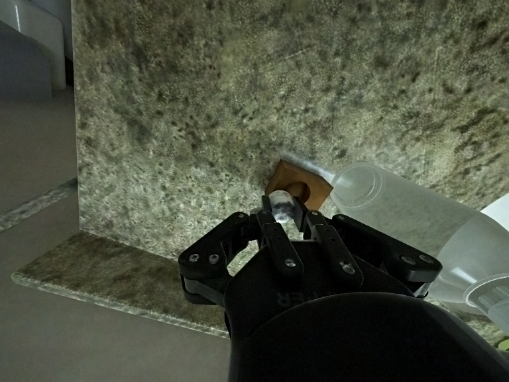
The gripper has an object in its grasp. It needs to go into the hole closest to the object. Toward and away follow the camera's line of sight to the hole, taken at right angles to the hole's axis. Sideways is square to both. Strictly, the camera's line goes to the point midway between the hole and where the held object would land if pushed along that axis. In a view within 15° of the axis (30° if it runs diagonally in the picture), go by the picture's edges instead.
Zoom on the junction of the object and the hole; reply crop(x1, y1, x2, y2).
crop(240, 140, 350, 250)
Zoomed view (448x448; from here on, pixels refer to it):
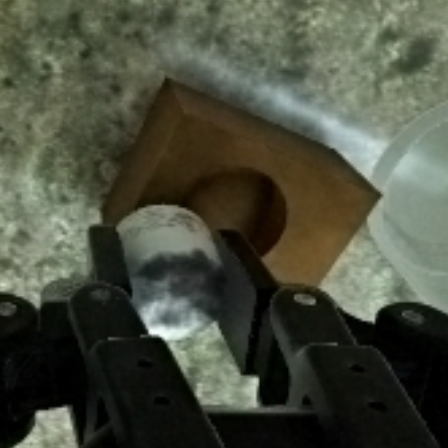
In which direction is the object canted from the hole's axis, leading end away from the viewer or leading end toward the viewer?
Toward
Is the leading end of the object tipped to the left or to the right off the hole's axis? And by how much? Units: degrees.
0°
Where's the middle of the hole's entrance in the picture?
(228, 219)
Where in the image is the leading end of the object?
(159, 250)
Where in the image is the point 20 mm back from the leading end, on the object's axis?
(171, 295)
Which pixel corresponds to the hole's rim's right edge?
(286, 201)
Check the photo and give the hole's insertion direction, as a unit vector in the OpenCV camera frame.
[0.03, -0.43, 0.90]
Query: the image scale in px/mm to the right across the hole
3.8
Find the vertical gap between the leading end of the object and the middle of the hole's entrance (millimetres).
3.6 mm
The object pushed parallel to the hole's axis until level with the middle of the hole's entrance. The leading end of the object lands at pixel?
(157, 244)
